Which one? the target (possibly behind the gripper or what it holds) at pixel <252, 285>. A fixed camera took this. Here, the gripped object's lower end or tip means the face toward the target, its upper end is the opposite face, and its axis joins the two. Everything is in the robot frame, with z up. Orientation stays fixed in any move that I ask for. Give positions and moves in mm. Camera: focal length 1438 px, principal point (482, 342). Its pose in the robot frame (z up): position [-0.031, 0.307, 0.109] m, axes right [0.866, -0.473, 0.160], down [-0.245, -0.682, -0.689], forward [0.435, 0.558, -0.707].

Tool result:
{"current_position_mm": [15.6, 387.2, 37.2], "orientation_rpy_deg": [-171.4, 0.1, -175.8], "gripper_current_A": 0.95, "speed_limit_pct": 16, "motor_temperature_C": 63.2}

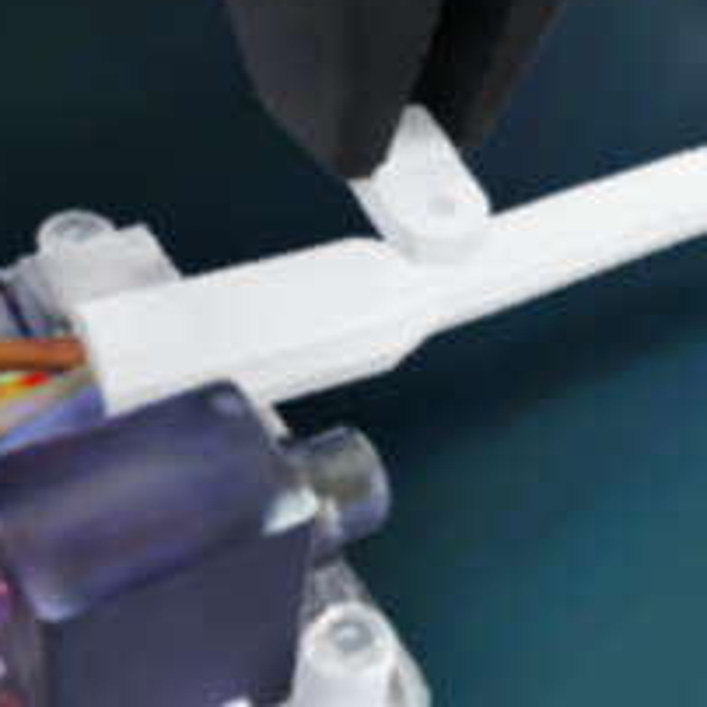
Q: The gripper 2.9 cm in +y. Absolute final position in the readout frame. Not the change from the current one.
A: [15.6, 416.2, 37.2]

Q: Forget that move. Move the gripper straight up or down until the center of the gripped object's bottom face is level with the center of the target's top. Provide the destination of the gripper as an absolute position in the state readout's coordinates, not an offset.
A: [15.6, 387.2, 27.0]
